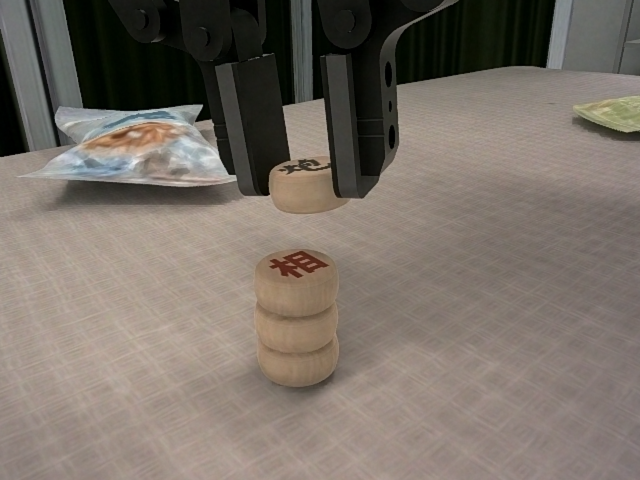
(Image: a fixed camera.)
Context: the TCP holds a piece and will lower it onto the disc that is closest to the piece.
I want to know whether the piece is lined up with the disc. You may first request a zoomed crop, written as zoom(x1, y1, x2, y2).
zoom(220, 110, 440, 330)
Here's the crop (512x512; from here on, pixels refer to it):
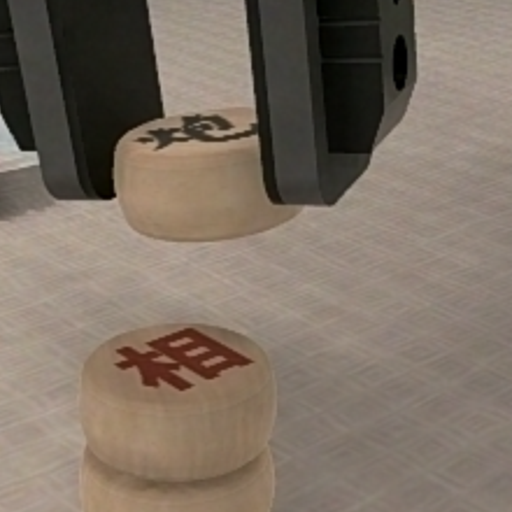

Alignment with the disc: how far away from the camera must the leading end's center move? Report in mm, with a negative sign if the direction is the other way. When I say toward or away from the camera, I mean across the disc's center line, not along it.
-11.9

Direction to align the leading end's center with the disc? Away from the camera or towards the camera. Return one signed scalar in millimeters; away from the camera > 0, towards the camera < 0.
-11.9

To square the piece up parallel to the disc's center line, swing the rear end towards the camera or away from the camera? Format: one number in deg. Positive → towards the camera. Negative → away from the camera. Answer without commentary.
+2

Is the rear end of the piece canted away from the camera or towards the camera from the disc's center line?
Away

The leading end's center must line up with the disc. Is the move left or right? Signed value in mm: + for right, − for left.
-5.7

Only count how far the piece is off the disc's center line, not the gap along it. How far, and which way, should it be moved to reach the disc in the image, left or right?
5.7 mm left

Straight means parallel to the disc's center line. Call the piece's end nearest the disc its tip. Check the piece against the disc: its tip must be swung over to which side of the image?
Left
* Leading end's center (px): (217, 213)
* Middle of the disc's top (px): (176, 359)
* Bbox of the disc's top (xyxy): [81, 319, 271, 405]
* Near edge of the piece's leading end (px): (220, 244)
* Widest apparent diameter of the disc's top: 190 px
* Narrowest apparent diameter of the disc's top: 86 px
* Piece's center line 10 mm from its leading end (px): (208, 136)
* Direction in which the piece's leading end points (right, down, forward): [0.11, 0.92, 0.39]
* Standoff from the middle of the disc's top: 14.5 mm
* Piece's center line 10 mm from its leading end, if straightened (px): (216, 136)
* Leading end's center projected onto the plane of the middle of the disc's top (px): (220, 316)
